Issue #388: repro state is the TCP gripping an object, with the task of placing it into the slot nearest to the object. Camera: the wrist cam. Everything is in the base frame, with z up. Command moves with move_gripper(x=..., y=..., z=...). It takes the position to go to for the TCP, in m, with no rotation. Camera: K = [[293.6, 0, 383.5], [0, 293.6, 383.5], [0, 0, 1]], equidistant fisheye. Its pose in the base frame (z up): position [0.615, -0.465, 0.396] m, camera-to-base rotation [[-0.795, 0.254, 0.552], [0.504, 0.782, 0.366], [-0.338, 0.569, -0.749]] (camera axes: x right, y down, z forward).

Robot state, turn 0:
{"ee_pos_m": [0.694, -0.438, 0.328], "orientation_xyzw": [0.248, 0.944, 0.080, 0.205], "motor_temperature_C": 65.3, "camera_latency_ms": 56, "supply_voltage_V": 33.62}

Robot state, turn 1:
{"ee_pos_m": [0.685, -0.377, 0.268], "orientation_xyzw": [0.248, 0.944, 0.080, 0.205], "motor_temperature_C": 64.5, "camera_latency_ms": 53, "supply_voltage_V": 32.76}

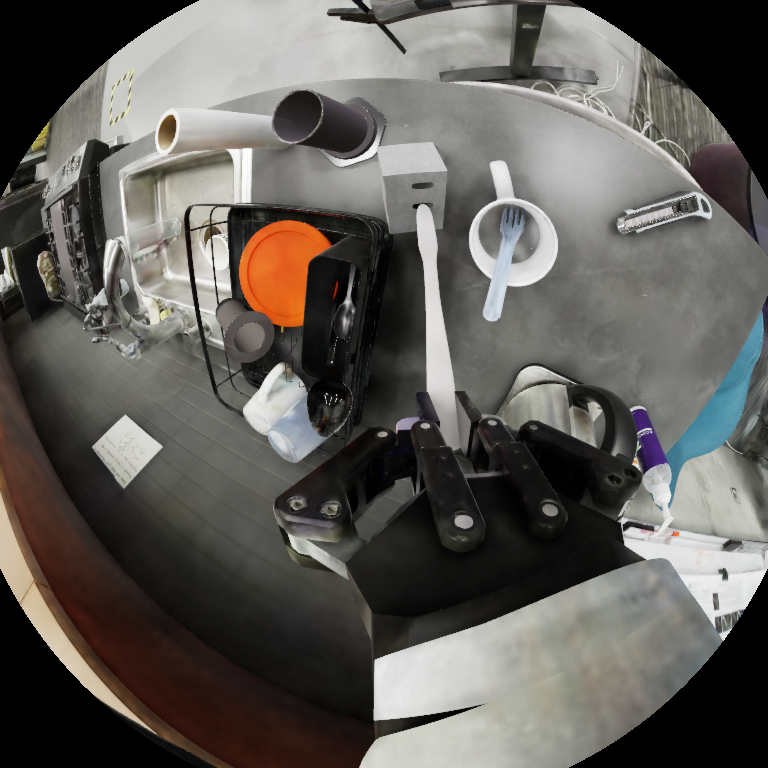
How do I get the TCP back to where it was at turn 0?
move_gripper(x=0.694, y=-0.438, z=0.328)
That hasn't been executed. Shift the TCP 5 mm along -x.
move_gripper(x=0.680, y=-0.377, z=0.268)
